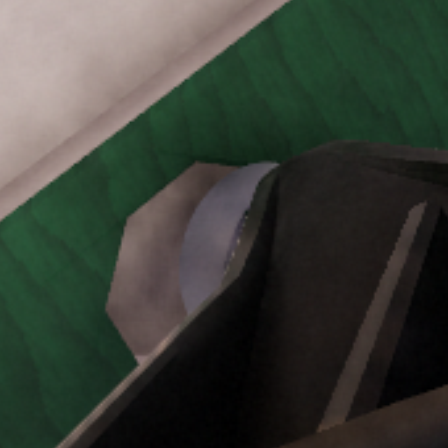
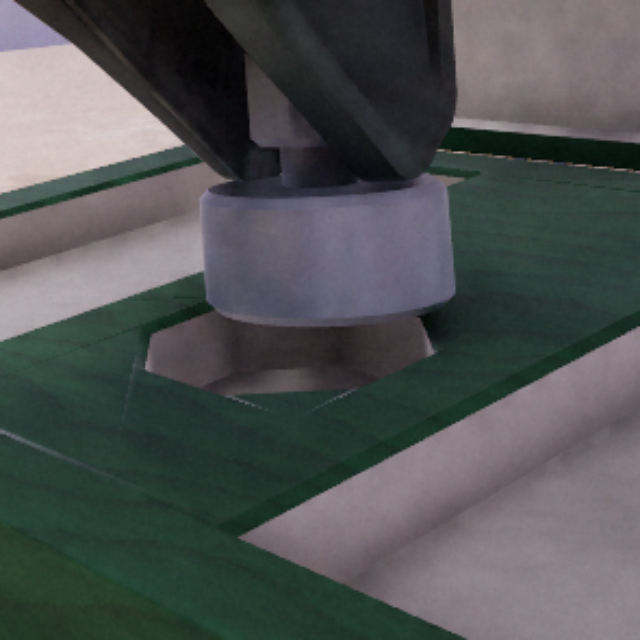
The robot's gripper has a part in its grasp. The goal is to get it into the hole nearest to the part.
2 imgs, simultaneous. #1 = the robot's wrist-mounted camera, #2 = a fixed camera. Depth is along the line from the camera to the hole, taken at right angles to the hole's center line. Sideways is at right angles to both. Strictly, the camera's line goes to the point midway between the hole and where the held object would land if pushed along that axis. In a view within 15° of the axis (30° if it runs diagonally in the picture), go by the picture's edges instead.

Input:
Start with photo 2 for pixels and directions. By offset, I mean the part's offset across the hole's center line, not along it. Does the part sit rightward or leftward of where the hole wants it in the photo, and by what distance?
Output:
Rightward, 5.0 mm
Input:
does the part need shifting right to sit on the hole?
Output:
no
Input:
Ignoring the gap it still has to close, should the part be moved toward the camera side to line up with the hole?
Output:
Yes
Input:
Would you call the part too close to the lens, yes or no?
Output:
No
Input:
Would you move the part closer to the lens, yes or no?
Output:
Yes
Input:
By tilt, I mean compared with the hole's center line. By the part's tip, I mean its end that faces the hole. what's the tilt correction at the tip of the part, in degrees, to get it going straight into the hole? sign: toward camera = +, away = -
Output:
-7°
